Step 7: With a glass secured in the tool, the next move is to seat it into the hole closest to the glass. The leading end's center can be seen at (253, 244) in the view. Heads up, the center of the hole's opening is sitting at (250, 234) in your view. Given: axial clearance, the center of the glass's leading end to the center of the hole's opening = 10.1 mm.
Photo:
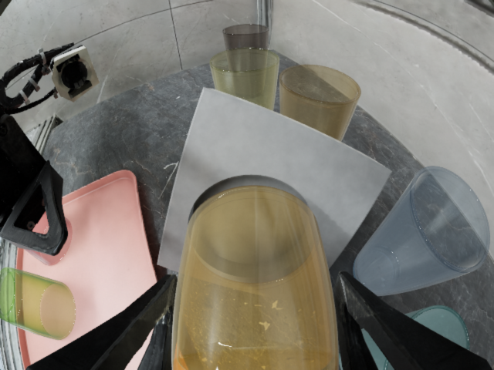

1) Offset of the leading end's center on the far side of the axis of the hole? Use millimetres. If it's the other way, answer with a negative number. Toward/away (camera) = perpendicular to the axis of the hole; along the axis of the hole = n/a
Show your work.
Leading end at (253, 244), hole at (250, 234)
Gap along the axis ≈ 10.1 mm
Pushed straight in, it lands at (252, 234)
Its miss has a component of 0.3 px farther from the camera
Scale that way ≈ 1.19 px/mm
Offset = 0.3 / 1.19 = 0.3 mm
=> 0.3
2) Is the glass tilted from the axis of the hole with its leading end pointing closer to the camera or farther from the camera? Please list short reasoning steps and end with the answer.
If it were straight, the glass would be seen about 39° from end-on
It's seen about 42° from end-on
Its back end leans 42 - 39 = 3° farther from the camera, so its leading end points closer to the camera
=> Closer
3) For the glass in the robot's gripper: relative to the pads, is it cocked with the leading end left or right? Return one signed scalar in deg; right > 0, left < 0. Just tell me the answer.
-1
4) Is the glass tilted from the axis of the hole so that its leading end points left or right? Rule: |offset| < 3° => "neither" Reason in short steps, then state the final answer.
Leading end at (253, 244)
50 mm back along its center line: (254, 312)
If it were straight, that would be at (254, 309)
The difference has a component of 0.5 px right
At about 2.14 px/mm, that's 0.5 / 2.14 = 0.2 mm
Its back end leans asin(0.2 / 50) = 0° that way
=> neither
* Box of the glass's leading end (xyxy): [186, 184, 318, 284]
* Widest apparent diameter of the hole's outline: 126 px
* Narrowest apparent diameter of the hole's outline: 102 px
